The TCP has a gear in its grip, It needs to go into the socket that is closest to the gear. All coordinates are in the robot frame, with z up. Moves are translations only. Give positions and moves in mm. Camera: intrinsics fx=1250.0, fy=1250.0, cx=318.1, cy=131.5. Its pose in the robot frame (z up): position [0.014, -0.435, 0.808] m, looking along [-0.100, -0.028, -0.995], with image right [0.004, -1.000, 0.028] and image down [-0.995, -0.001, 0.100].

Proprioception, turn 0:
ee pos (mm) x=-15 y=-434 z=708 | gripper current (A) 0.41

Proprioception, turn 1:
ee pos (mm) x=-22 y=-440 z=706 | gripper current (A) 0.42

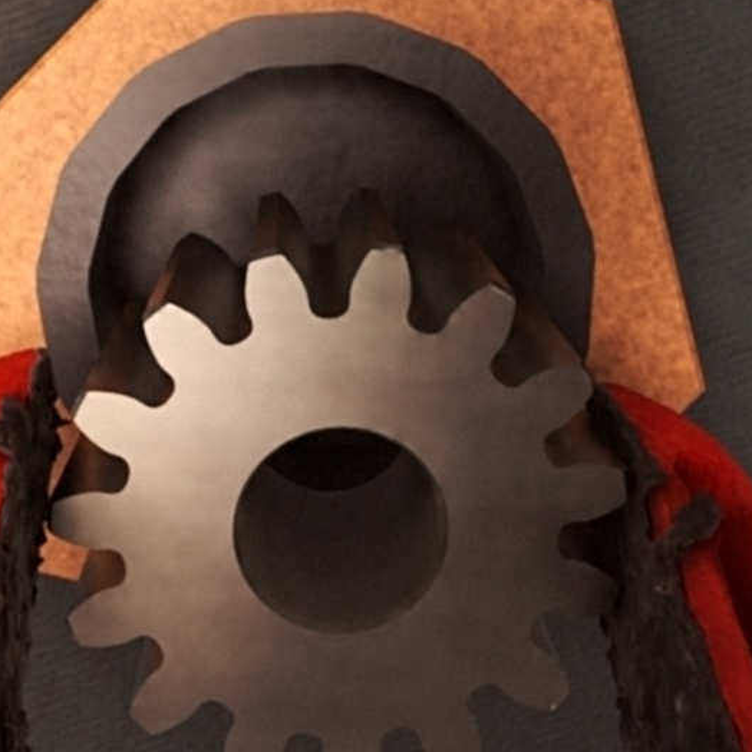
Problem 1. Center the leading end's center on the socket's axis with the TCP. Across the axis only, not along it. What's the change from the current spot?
x=10 y=1 z=0
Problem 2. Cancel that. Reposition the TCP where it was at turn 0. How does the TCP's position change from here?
x=7 y=6 z=2
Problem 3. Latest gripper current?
0.42 A
